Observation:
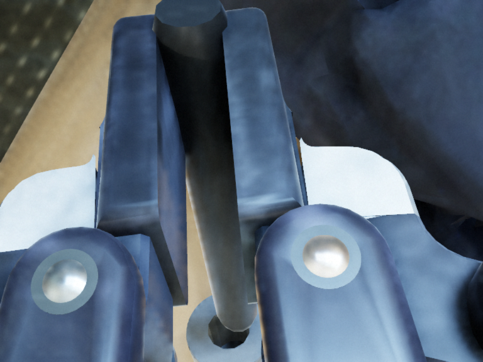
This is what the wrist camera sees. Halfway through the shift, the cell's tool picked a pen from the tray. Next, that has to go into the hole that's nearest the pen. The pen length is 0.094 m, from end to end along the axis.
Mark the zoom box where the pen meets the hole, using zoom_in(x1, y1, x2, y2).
zoom_in(170, 222, 310, 362)
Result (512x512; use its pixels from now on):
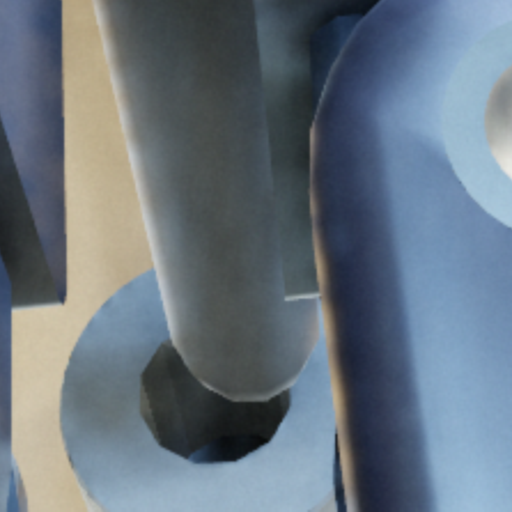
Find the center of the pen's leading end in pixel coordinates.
(249, 346)
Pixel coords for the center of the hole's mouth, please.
(215, 390)
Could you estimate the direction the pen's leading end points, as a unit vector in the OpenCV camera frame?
[0.07, 0.64, 0.76]
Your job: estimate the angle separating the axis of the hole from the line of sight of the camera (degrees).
26°
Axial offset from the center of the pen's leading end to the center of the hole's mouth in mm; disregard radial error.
8 mm
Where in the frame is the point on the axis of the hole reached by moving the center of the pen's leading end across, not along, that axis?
(204, 346)
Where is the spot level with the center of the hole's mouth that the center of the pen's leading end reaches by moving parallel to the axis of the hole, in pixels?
(258, 390)
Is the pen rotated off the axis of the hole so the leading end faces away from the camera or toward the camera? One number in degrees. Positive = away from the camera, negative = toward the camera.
1
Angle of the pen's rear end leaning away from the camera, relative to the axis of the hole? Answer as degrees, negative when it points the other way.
-1
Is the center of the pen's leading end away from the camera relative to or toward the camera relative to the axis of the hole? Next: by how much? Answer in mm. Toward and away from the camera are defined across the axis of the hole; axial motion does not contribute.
toward, 1 mm
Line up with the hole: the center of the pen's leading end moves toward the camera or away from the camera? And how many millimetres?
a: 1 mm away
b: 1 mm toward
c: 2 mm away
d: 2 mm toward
a
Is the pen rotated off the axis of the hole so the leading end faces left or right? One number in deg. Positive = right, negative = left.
-1
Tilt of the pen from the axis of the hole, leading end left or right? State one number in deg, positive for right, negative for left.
-1
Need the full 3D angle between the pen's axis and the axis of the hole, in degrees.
1°
